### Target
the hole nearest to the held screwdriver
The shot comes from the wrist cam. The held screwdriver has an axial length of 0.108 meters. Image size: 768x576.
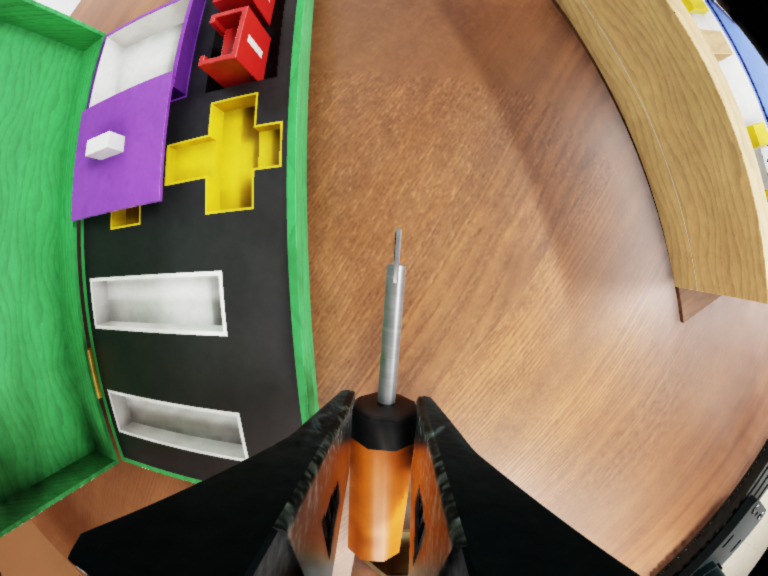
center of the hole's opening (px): (400, 552)
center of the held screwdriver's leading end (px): (374, 544)
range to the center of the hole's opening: 13.3 cm
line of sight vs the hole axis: 38.8°
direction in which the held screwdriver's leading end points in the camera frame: [-0.07, 0.99, 0.09]
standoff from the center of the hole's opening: 1.7 mm
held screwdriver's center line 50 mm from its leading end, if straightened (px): (366, 434)
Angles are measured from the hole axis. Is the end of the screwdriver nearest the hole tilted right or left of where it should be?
left
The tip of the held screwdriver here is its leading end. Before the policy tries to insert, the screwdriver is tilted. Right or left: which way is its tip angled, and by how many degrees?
Left, 5.7 degrees
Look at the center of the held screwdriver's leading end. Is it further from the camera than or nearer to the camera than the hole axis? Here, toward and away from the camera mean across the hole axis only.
further
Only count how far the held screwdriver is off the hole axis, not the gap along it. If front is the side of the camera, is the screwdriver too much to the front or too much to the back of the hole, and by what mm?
Too much to the back, 3.0 mm.
